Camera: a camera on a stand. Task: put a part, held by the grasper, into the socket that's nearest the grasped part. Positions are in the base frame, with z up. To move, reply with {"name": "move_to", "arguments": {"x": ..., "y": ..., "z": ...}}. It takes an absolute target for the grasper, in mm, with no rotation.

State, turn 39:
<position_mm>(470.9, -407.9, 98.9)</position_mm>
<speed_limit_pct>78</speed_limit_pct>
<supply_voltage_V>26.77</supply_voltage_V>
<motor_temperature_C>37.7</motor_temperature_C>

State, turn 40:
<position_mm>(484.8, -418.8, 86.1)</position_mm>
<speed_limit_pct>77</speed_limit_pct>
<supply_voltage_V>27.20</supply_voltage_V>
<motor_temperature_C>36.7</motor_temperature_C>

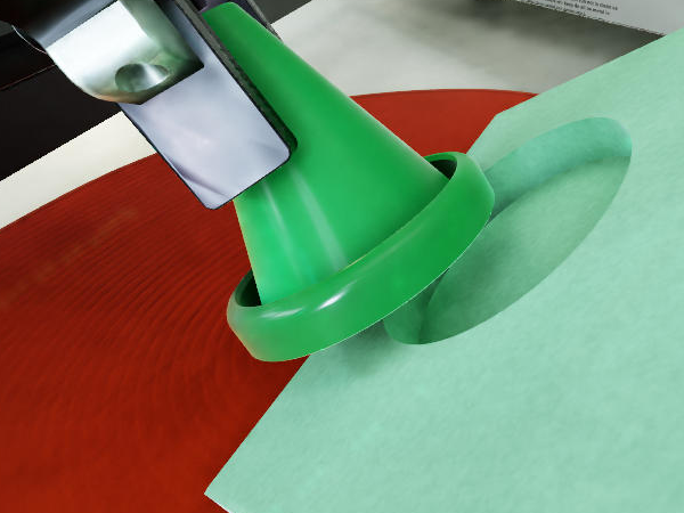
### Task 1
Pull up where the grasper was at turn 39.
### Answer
(470.9, -407.9, 98.9)
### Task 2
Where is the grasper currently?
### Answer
(484.8, -418.8, 86.1)
